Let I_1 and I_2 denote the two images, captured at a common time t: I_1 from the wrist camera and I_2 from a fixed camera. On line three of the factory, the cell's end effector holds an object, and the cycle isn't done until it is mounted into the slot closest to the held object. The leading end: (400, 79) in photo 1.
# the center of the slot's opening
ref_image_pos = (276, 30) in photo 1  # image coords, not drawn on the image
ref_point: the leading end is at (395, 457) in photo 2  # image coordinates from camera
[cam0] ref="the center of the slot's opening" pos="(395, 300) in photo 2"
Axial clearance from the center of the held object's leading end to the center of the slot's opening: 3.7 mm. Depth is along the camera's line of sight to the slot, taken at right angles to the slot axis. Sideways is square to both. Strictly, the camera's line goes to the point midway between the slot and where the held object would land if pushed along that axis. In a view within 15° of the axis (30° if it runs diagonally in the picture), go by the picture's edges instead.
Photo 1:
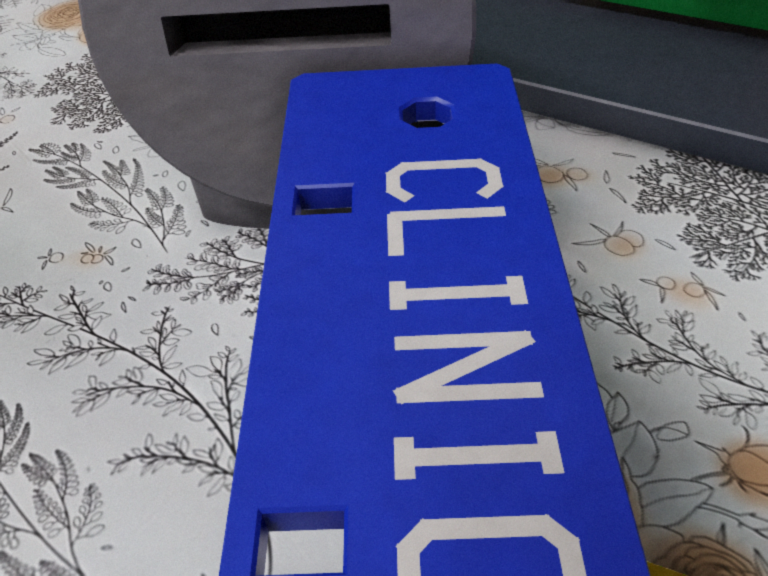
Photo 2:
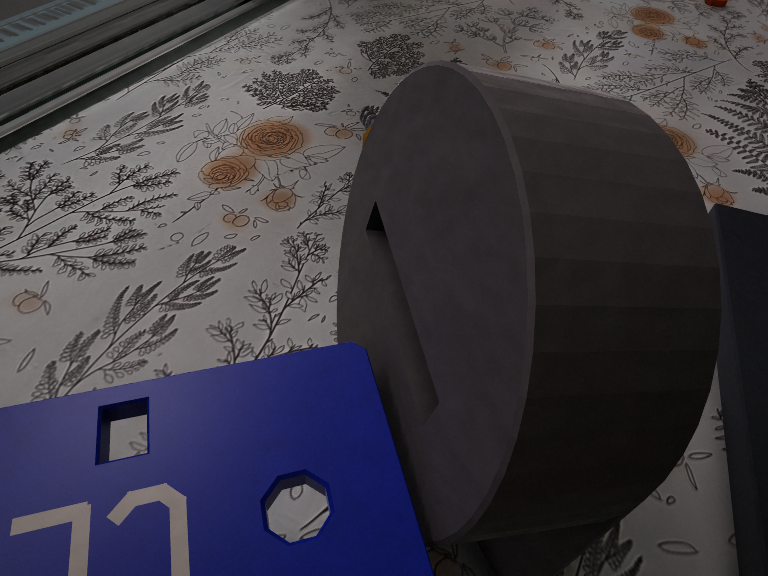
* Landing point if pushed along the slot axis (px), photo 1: (400, 75)
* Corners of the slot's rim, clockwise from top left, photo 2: (375, 200), (439, 402), (421, 428), (365, 229)
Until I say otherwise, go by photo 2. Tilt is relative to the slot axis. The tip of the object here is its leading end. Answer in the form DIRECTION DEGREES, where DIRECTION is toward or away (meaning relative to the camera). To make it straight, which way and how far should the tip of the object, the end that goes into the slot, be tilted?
away 9.0
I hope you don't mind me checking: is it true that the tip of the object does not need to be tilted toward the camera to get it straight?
Yes
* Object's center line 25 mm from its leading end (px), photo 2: (278, 486)
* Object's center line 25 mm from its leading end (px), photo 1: (403, 132)
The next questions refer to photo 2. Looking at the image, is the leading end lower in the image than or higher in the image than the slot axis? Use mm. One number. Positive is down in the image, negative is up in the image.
34.9
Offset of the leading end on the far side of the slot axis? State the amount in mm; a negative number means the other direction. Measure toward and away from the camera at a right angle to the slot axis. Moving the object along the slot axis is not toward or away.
-6.2
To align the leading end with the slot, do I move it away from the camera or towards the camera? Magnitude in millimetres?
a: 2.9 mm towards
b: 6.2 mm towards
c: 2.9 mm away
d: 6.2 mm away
d
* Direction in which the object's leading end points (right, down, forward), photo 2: [0.96, -0.16, 0.22]
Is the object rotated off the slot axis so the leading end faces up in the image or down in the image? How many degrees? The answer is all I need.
9.7 deg up
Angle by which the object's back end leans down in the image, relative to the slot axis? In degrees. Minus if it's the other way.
9.7
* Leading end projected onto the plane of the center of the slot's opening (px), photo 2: (411, 456)
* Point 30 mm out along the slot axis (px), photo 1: (252, 62)
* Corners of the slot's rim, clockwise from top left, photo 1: (160, 16), (389, 4), (391, 45), (169, 56)
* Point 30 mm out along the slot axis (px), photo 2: (268, 297)
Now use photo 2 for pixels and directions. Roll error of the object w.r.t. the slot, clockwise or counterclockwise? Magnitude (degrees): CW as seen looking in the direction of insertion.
1.2 deg clockwise
